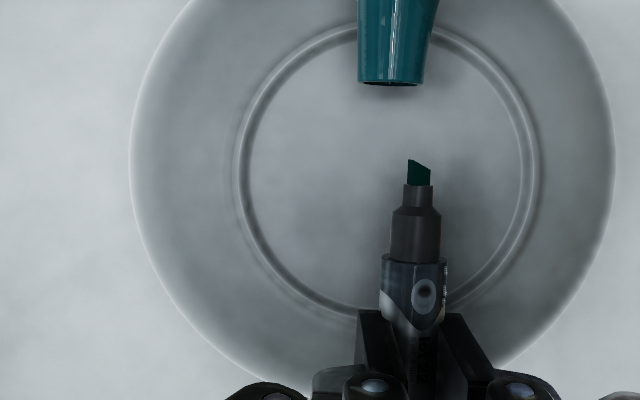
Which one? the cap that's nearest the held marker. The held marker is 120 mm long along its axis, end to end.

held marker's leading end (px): [416, 159]
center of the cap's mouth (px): [390, 83]
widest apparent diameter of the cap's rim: 55 px
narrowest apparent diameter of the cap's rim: 4 px
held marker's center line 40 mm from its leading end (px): [407, 320]
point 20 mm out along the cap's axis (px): [385, 164]
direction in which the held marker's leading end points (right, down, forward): [0.04, -0.99, -0.10]
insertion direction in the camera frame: [0.05, -0.99, -0.11]
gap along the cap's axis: 0.0182 m
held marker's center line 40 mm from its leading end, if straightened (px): [406, 319]
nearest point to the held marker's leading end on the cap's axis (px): [385, 157]
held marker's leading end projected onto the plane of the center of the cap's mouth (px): [421, 83]

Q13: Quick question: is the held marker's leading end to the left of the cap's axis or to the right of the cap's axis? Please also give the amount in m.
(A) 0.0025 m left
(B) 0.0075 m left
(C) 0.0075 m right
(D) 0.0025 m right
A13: C

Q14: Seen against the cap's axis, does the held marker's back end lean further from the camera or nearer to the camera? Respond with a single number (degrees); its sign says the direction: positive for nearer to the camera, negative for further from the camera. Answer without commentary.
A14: 0

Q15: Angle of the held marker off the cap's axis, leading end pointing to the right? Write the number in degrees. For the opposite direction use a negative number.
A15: -1

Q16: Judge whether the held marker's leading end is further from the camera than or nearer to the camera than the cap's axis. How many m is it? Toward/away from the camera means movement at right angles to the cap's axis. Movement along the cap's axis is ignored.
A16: Unclear from this view: probably between 0.0120 m nearer and 0.0020 m further. I'd look again from closer, or from another side.
